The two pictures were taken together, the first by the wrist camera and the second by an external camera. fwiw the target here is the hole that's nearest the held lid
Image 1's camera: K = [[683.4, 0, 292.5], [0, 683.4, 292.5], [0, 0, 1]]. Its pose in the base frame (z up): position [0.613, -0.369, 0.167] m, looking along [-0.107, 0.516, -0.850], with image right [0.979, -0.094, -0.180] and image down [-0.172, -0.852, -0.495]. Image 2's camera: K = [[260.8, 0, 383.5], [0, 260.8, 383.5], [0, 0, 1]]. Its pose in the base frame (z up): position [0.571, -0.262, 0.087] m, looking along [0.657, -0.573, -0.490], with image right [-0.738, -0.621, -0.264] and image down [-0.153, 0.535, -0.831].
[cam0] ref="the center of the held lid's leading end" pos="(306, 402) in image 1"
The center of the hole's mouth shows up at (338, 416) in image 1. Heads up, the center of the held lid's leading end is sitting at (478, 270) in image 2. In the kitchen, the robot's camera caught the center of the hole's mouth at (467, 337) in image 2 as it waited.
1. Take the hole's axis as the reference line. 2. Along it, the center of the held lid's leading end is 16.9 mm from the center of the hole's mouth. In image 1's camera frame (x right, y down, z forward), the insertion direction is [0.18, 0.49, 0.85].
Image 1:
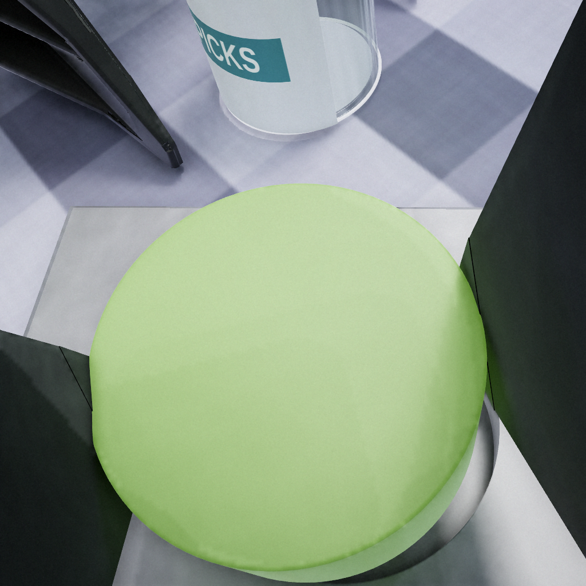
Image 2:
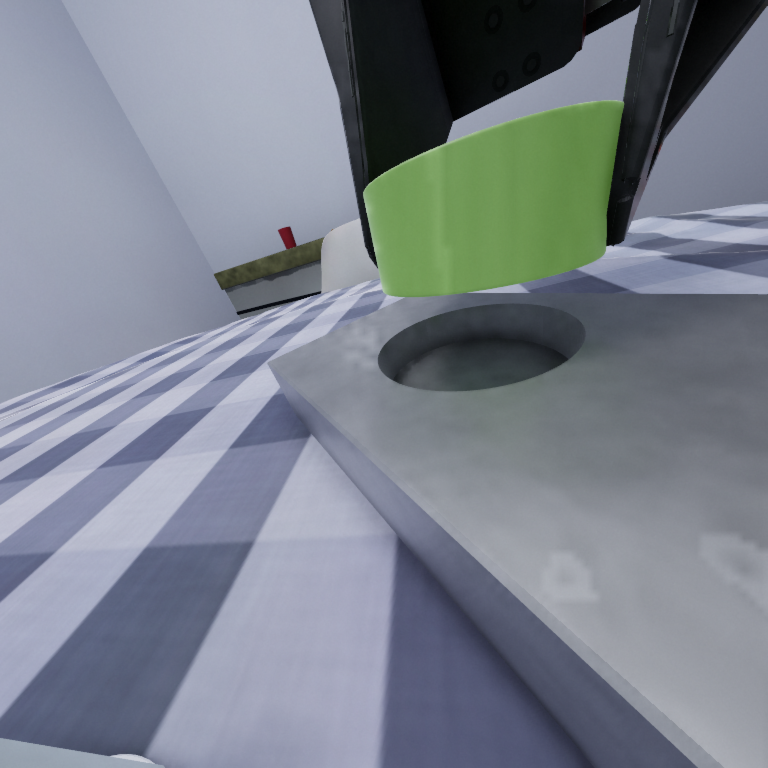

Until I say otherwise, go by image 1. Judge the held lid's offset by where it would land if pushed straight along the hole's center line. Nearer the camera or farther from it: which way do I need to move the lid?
Farther from it.

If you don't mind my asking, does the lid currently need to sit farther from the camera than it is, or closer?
farther

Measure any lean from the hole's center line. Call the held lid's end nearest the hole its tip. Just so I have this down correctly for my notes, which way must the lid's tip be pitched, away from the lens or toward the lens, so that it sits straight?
Toward
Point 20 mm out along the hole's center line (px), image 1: (321, 370)
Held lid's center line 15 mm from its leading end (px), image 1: (286, 369)
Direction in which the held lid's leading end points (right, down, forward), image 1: [0.19, 0.43, 0.88]
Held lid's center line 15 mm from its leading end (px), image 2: (475, 200)
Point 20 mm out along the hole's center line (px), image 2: (459, 263)
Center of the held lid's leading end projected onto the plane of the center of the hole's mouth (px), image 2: (483, 332)
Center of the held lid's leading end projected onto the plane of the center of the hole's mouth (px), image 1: (322, 438)
